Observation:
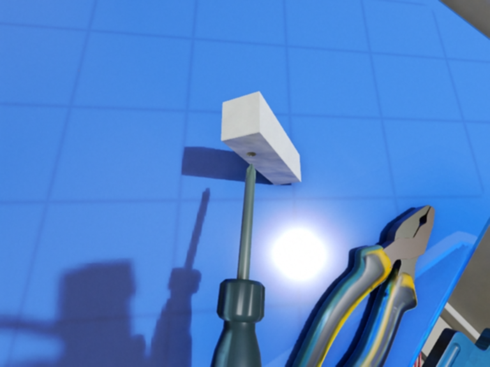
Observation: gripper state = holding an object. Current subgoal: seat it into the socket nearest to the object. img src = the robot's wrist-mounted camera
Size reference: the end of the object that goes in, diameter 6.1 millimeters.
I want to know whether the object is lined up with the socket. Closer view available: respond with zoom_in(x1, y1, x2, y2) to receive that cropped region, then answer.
zoom_in(190, 120, 290, 220)
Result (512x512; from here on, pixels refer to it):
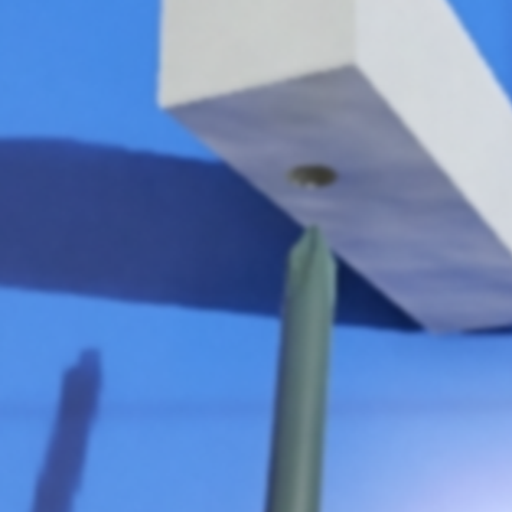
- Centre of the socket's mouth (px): (311, 176)
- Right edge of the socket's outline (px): (338, 176)
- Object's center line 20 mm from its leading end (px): (303, 372)
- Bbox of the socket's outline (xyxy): [284, 165, 337, 187]
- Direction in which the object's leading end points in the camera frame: [0.07, -0.87, 0.48]
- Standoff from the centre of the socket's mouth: 9.8 mm
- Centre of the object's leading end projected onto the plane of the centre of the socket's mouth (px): (313, 155)

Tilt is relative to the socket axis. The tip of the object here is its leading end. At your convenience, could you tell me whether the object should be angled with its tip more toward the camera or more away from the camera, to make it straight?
Toward

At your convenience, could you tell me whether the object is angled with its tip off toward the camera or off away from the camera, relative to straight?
Away

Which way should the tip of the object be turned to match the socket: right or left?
Left

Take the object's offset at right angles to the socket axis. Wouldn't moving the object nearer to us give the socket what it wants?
No

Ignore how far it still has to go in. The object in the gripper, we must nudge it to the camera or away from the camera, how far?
Away from the camera, 6.3 mm.
